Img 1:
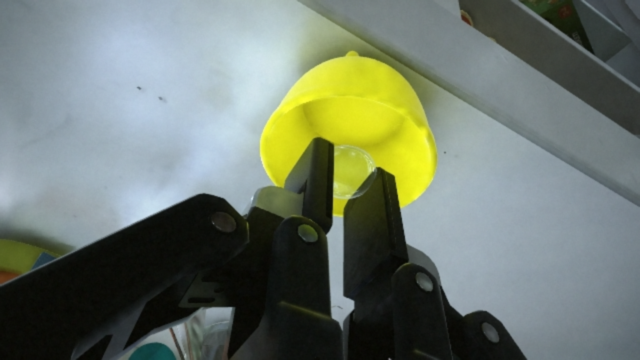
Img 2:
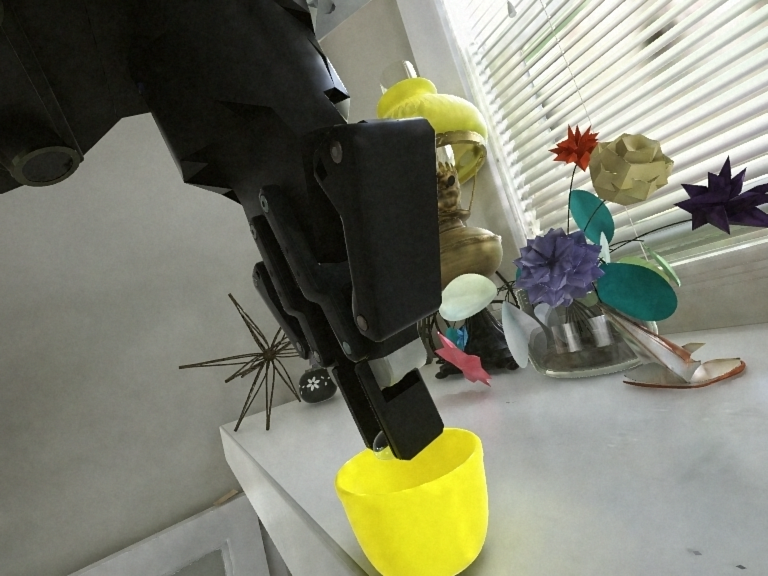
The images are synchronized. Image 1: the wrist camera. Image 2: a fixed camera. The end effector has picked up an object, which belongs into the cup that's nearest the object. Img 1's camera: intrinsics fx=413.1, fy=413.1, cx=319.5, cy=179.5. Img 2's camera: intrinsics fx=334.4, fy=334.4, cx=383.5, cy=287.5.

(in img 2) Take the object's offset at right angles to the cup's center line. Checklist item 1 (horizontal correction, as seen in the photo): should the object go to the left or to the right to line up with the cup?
Right
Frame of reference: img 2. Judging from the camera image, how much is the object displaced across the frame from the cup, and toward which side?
2 mm toward the left
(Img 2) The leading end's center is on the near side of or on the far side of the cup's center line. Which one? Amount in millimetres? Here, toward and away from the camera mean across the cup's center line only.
3 mm to the near side
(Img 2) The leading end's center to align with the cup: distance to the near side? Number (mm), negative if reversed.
-3
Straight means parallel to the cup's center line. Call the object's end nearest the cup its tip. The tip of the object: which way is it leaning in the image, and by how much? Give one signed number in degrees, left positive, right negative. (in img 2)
-10°
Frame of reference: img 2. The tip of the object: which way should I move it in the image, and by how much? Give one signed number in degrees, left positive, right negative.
10°
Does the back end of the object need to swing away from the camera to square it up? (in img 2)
Yes
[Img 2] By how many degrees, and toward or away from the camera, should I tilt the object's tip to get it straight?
5 degrees, toward the camera.
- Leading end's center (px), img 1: (345, 167)
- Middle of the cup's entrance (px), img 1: (345, 164)
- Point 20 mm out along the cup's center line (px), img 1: (339, 211)
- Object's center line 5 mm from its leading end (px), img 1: (345, 177)
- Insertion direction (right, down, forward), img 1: [0.14, -0.73, 0.67]
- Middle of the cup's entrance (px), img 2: (406, 456)
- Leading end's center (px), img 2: (399, 447)
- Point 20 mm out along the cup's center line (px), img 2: (393, 405)
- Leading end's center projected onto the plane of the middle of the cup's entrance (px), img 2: (402, 460)
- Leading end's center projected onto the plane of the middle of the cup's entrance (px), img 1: (346, 156)
